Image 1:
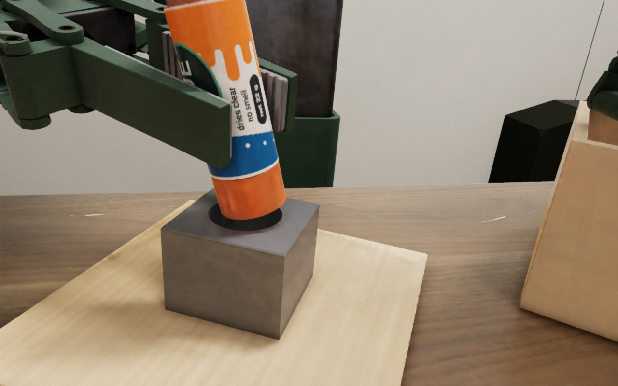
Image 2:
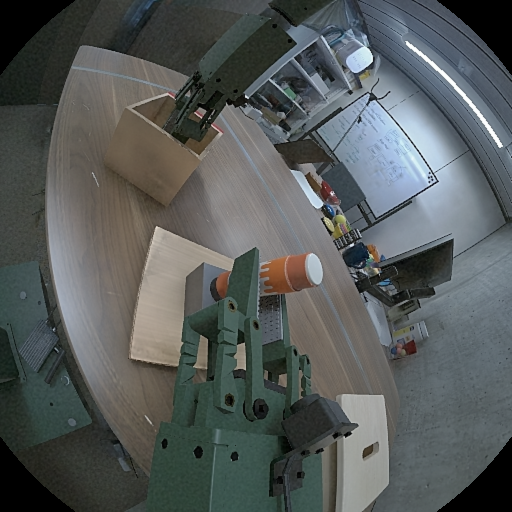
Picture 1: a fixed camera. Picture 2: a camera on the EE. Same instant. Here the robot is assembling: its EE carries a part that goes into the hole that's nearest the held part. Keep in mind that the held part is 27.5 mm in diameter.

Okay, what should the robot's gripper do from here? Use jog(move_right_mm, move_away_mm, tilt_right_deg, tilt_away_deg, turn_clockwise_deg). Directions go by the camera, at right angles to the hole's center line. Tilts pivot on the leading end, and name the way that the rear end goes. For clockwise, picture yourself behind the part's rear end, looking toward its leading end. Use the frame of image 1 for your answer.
jog(-3.3, 2.3, 14, -1, 0)
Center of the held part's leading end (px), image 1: [253, 203]
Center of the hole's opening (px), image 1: [245, 213]
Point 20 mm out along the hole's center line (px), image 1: [246, 168]
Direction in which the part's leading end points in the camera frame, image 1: [0.17, 0.90, 0.41]
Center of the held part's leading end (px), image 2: [227, 286]
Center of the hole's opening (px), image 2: [223, 291]
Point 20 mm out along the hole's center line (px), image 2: [235, 284]
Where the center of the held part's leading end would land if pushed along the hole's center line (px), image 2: [223, 288]
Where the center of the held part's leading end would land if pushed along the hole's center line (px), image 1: [253, 215]
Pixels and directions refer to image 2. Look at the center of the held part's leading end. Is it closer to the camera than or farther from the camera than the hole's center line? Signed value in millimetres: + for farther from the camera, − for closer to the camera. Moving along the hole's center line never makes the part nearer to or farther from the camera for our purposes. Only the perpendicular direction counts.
3.0
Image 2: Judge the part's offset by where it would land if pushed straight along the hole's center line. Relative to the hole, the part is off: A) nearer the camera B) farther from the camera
B
